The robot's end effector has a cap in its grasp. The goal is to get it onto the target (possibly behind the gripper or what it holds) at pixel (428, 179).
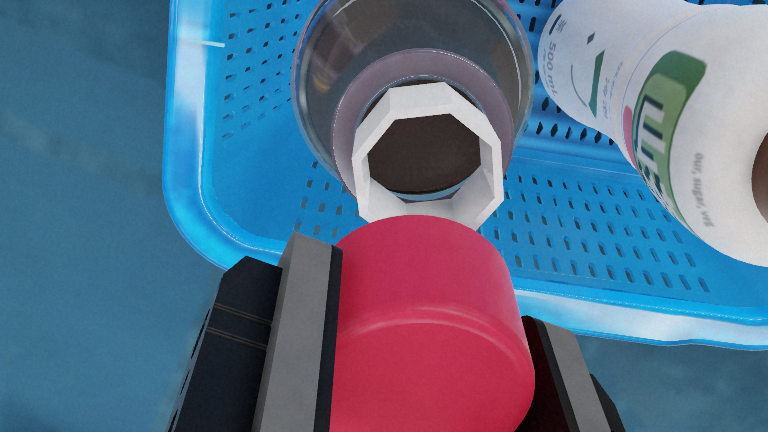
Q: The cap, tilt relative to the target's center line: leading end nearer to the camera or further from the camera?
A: Nearer
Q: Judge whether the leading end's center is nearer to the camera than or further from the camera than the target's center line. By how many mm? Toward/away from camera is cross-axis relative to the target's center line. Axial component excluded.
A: 14.9 mm further
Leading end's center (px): (411, 298)
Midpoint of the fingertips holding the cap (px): (408, 356)
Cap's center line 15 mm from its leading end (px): (416, 370)
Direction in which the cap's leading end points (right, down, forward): [-0.01, -0.54, 0.84]
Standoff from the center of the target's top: 10.5 mm
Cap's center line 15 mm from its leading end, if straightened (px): (415, 352)
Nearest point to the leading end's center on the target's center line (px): (432, 202)
